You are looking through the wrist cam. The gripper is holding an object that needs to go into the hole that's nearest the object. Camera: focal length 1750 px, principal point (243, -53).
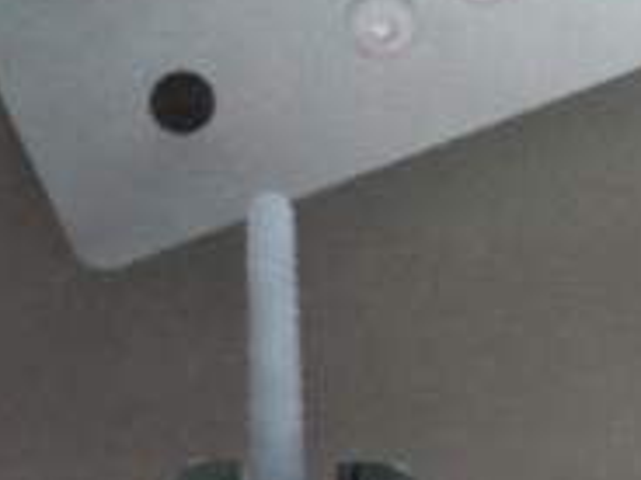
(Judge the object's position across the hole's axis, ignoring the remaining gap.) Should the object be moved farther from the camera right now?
Yes
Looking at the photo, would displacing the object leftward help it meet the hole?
Yes
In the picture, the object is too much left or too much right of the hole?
Too much right
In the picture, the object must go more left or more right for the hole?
More left
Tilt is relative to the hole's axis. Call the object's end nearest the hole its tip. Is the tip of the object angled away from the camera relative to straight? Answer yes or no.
no
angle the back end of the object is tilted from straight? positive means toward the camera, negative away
-13°
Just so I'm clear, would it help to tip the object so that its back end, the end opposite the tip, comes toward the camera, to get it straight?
Yes
